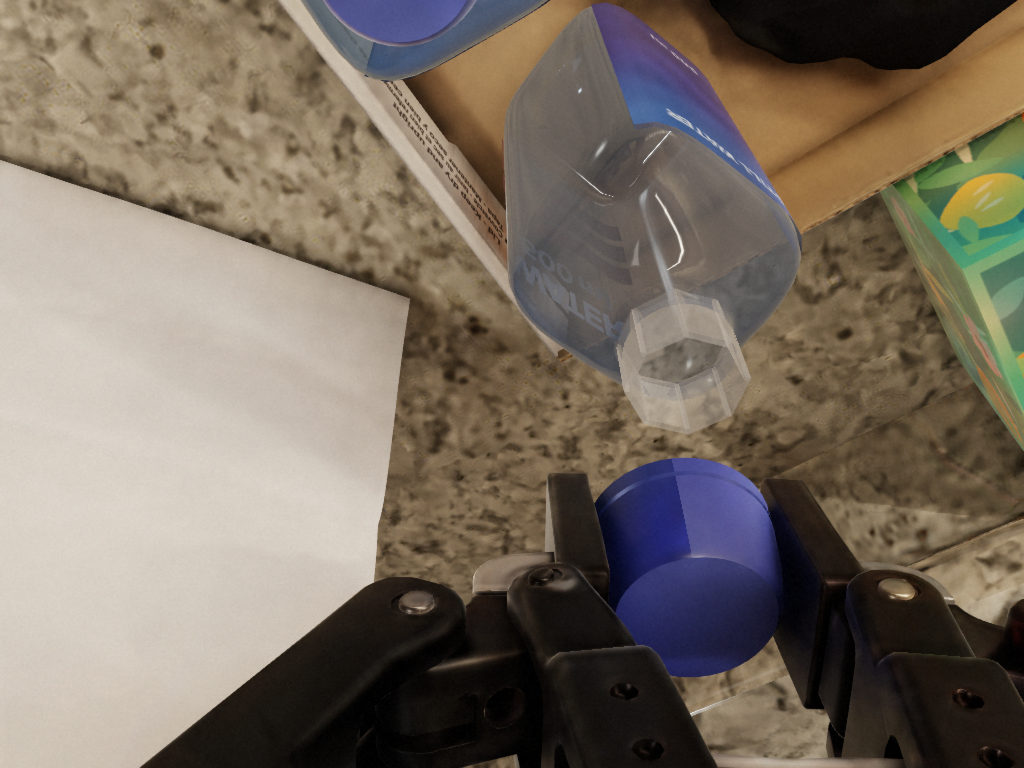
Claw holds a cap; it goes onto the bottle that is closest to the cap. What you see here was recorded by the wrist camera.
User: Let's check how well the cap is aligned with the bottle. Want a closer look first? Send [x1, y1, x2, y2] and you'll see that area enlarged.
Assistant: [420, 250, 920, 750]
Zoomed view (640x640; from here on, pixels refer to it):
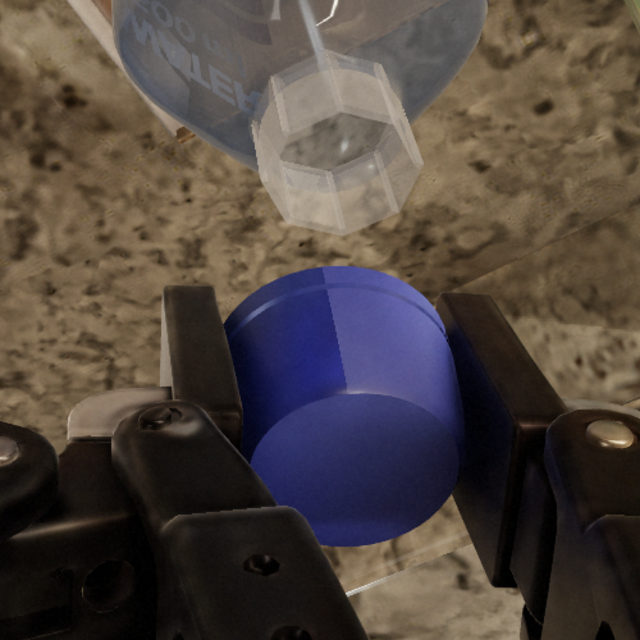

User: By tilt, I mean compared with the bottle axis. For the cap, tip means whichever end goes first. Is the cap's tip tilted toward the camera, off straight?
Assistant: No.

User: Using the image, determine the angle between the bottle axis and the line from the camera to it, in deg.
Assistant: 36°

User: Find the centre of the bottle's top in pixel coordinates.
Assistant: (342, 172)

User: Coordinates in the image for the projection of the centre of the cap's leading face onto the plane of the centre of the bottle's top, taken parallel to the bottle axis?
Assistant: (291, 177)

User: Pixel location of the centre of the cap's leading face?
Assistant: (328, 357)

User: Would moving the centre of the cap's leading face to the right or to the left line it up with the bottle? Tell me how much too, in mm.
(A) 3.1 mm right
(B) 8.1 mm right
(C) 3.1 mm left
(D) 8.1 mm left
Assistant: B

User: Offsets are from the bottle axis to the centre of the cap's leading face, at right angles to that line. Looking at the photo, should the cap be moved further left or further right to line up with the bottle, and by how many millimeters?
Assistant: Further right, 8.1 mm

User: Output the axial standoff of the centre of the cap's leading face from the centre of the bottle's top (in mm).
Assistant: 42.1 mm

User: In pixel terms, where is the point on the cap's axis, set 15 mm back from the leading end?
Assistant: (344, 435)

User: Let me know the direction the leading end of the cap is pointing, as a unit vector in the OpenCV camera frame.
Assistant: [0.01, -0.51, 0.86]

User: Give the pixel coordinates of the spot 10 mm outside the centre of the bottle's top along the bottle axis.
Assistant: (351, 209)
